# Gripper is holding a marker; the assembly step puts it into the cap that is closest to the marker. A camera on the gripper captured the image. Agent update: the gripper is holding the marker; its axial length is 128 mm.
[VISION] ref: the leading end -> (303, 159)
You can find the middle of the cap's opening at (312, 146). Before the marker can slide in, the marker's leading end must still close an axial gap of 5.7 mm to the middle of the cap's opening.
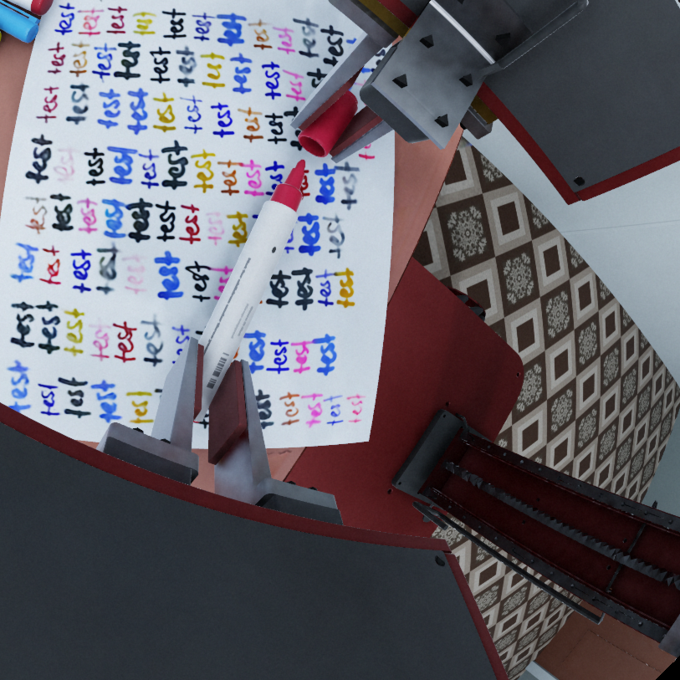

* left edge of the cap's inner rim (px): (299, 137)
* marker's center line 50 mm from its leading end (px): (260, 255)
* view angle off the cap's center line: 65.4°
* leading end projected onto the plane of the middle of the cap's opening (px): (310, 150)
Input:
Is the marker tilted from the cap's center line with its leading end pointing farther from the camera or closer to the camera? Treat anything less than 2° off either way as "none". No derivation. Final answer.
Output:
none
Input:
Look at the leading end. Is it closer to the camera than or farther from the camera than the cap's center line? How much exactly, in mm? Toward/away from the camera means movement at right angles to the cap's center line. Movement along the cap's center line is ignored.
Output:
farther, 4.9 mm
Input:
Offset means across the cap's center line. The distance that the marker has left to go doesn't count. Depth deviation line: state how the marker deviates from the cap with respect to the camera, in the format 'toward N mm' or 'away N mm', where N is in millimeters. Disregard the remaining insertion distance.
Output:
away 4.9 mm
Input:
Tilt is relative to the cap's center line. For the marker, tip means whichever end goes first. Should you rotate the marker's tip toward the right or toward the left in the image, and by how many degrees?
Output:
Toward the right, 10.5°
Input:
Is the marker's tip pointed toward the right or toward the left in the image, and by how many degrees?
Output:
Toward the left, 10.5°
